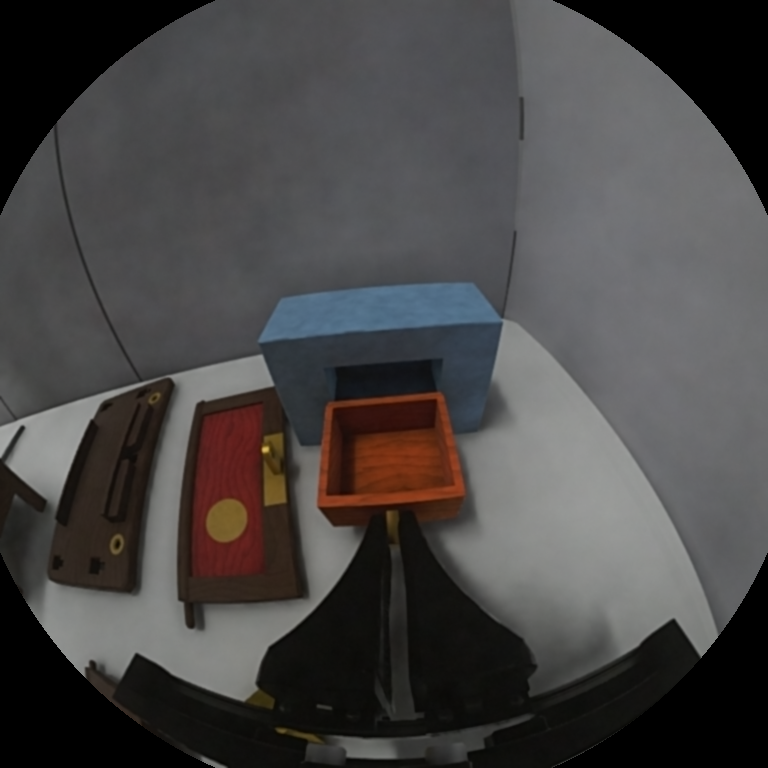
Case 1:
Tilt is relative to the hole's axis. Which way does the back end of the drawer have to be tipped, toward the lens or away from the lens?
Toward the lens

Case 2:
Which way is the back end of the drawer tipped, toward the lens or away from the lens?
Away from the lens

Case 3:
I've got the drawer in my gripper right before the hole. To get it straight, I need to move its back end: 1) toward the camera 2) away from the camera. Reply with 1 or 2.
1

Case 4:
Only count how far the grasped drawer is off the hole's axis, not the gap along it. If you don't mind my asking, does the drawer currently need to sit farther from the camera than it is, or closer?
closer

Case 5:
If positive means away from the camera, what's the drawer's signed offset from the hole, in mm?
+10.9 mm

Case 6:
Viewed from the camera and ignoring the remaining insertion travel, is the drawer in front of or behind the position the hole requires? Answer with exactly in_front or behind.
behind
